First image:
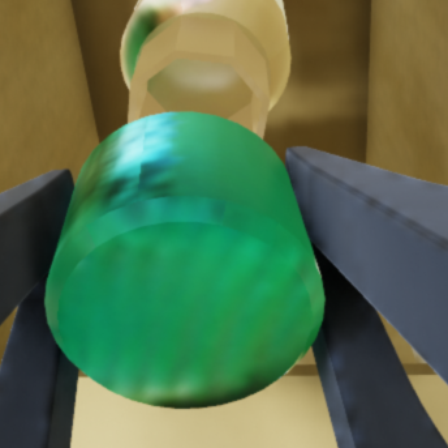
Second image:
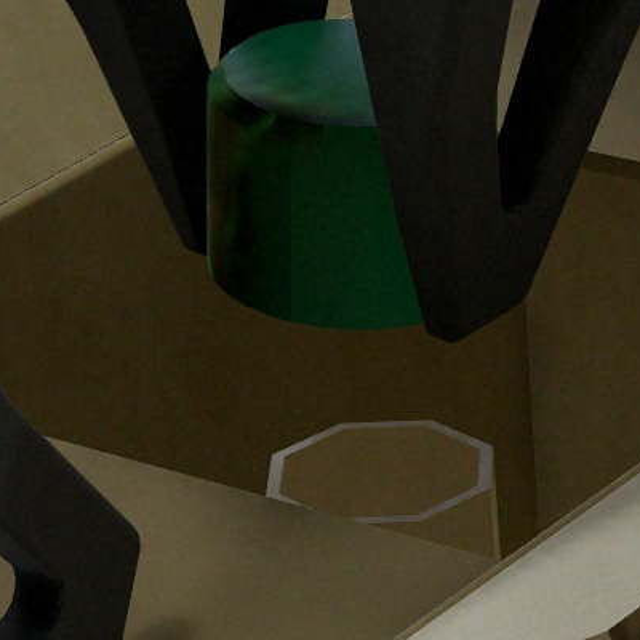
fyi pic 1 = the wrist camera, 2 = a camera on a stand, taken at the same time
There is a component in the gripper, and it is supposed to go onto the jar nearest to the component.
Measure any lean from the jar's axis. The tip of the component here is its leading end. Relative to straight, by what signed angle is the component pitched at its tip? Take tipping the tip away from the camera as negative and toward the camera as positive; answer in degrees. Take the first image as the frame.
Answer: -2°
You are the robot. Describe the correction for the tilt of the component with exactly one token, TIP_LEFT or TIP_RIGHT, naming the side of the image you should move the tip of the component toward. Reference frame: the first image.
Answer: TIP_RIGHT
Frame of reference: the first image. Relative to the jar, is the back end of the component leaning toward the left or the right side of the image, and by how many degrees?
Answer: Toward the right side, 5 degrees
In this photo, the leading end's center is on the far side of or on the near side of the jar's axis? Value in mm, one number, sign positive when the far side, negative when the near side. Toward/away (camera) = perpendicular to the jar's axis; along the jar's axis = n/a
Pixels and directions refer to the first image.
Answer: 1.9
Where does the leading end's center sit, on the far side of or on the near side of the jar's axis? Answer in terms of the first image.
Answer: far side
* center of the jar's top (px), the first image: (196, 118)
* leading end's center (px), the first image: (183, 209)
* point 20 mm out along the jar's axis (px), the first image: (189, 177)
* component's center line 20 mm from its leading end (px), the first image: (187, 306)
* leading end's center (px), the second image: (350, 263)
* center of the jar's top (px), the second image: (379, 469)
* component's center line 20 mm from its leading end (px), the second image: (354, 97)
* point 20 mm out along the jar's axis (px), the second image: (368, 307)
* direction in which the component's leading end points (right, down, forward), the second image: [0.00, 0.89, 0.45]
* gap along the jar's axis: 25.8 mm
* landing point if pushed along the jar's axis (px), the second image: (365, 474)
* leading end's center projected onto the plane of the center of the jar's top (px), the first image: (193, 127)
